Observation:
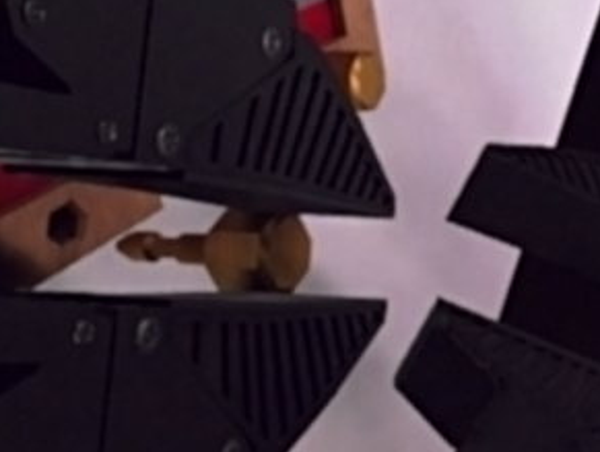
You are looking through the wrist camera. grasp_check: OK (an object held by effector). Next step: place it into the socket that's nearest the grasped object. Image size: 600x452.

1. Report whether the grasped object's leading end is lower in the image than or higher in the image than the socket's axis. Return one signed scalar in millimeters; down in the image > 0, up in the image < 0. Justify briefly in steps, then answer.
Leading end at [119, 245], socket at [67, 226]
Gap along the axis ≈ 6.5 mm
Pushed straight in, it lands at [89, 243]
Its miss has a component of 15.7 px down in the image
Scale that way ≈ 5.36 px/mm
Offset = 15.7 / 5.36 = 2.9 mm
Final answer: 2.9
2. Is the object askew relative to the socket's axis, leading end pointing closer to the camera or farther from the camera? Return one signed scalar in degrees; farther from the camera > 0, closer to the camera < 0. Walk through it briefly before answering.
Leading end at [119, 245]
30 mm back along its center line: [259, 252]
If it were straight, that would be at [260, 255]
The difference has a component of 1.6 px closer to the camera
At about 3.42 px/mm, that's 1.6 / 3.42 = 0.5 mm
Its tail end leans asin(0.5 / 30) = 1° that way, so its leading end points farther from the camera
Final answer: 1
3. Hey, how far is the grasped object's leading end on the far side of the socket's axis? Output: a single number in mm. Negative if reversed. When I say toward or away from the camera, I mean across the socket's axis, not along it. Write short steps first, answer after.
Leading end at [119, 245], socket at [67, 226]
Gap along the axis ≈ 6.5 mm
Pushed straight in, it lands at [89, 243]
Its miss has a component of 24.3 px farther from the camera
Scale that way ≈ 4.18 px/mm
Offset = 24.3 / 4.18 = 5.8 mm
Final answer: 5.8
